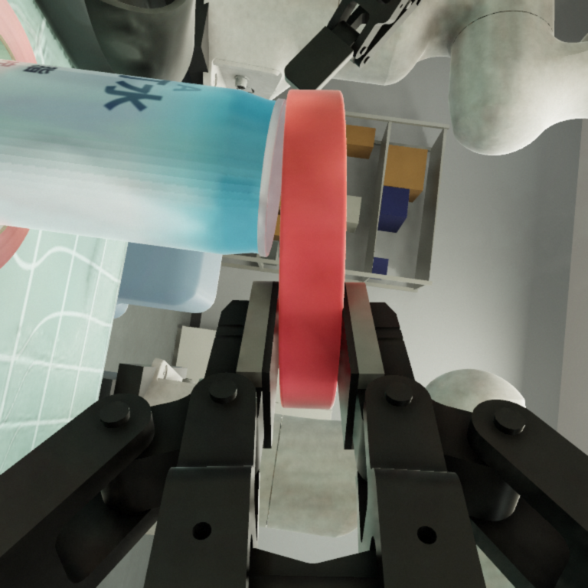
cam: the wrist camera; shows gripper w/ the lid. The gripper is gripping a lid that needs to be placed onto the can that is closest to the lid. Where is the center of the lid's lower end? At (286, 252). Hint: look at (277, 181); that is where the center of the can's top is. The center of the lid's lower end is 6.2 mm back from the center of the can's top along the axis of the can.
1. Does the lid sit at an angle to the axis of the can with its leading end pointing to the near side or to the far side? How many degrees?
Near side, 1°
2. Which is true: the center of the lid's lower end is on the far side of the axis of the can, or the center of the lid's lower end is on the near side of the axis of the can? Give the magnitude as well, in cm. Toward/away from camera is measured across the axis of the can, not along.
Can't tell exactly from this view: probably between 1.30 cm to the near side and 0.00 cm. I'd look again from closer, or from another side.
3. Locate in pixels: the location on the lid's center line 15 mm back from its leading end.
(333, 253)
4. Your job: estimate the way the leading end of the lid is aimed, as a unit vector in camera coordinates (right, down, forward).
[-1.00, -0.02, 0.02]
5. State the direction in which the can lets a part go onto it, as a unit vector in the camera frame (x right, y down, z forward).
[-0.99, -0.14, 0.02]
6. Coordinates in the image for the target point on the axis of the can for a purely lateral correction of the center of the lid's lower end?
(296, 183)
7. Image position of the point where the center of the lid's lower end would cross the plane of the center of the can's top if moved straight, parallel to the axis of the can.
(267, 249)
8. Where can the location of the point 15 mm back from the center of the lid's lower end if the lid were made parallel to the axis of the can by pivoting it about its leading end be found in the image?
(333, 258)
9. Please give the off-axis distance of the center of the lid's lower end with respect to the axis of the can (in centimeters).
2.25 cm
